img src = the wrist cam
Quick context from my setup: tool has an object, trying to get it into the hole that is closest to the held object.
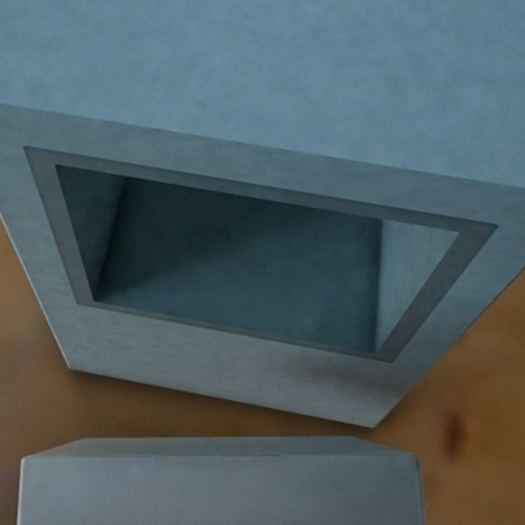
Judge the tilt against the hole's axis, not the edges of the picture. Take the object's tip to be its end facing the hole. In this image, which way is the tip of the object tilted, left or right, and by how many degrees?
Left, 11 degrees

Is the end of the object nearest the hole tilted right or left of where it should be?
left

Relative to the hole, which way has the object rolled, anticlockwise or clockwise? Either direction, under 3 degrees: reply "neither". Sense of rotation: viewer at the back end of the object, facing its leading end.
neither

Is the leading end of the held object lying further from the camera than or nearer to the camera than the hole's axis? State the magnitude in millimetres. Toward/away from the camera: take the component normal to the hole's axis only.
Further, 18.9 mm

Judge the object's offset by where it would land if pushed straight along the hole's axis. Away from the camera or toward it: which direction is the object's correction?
Toward the camera.

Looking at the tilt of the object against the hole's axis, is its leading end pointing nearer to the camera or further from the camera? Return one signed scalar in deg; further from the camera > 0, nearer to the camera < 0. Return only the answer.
-13

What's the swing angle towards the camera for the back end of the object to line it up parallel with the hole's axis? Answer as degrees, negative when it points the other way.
13

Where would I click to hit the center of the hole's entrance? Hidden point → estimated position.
x=240, y=273

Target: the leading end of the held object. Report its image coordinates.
x=218, y=444

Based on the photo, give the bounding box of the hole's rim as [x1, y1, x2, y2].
[54, 163, 460, 353]

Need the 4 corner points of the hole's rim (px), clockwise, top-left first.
x=54, y=163, x=460, y=232, x=375, y=353, x=93, y=301

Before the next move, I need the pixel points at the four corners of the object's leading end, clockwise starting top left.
x=20, y=457, x=83, y=437, x=353, y=436, x=419, y=454

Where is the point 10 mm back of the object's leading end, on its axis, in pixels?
x=219, y=506

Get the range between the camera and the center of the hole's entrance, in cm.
14.9 cm

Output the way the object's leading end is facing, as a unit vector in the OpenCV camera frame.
[-0.01, -0.93, 0.37]

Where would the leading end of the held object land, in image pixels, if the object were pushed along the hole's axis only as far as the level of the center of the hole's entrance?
x=238, y=308
